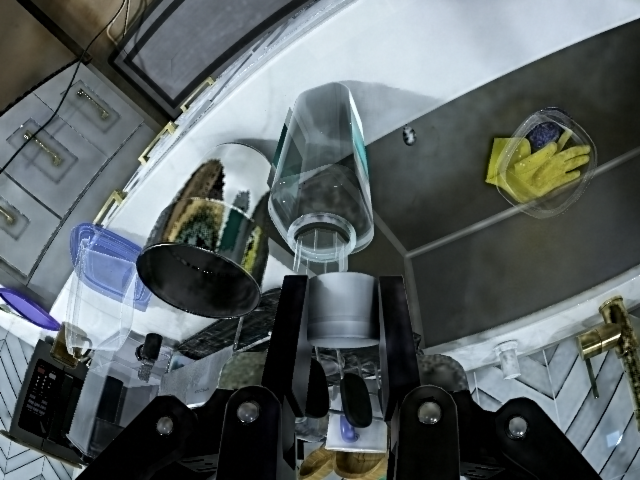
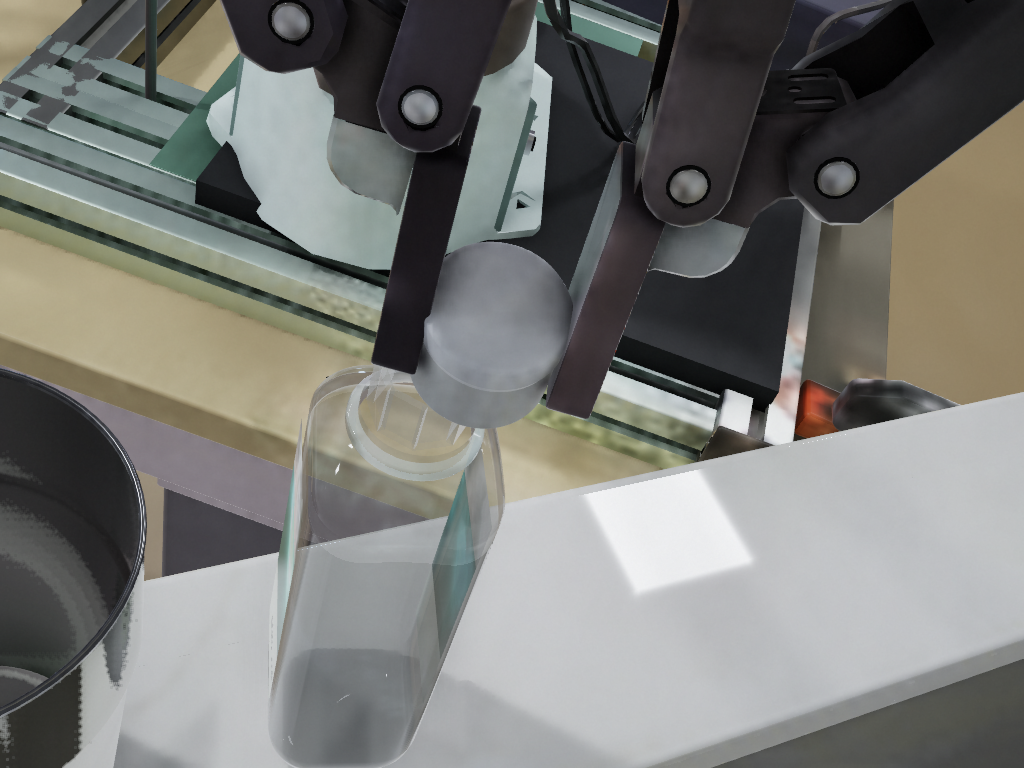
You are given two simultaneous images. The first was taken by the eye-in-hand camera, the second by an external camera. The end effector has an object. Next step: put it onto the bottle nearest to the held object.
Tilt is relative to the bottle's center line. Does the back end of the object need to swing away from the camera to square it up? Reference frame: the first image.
No

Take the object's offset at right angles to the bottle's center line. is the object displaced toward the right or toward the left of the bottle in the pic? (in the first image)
toward the right

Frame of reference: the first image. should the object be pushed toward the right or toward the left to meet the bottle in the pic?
toward the left
